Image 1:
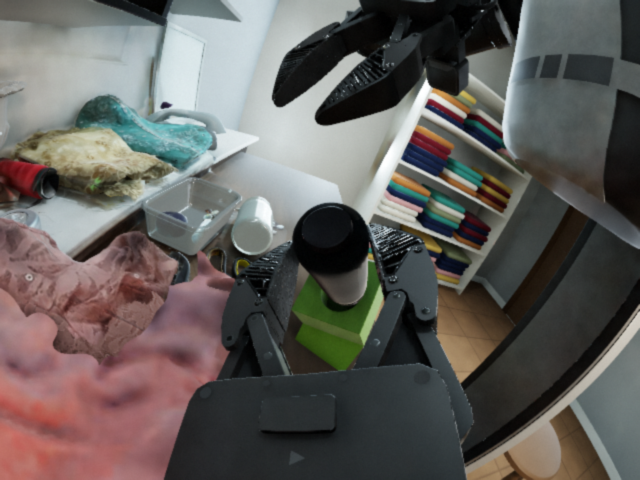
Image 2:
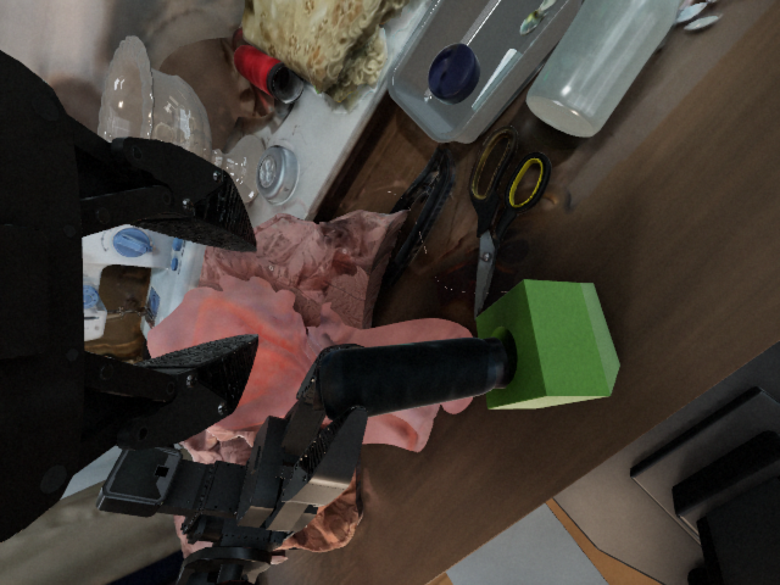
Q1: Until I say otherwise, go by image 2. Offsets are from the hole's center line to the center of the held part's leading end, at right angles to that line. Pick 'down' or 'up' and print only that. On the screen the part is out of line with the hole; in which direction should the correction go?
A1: up
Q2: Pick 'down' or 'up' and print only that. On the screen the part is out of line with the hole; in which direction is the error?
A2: down
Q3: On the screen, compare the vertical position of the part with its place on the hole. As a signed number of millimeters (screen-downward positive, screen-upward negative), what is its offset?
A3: +4.6 mm
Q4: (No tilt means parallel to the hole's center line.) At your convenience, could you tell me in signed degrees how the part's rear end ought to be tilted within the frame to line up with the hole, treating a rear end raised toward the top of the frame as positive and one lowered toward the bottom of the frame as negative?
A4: +8.8°
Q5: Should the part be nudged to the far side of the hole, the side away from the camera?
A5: Yes
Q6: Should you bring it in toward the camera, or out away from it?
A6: Out away from it
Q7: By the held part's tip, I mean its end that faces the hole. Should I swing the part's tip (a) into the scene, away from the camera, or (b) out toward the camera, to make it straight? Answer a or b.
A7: a
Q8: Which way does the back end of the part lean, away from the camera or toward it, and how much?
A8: Away from the camera, 6.6 degrees.
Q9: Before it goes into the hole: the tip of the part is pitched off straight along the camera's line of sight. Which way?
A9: Toward the lens
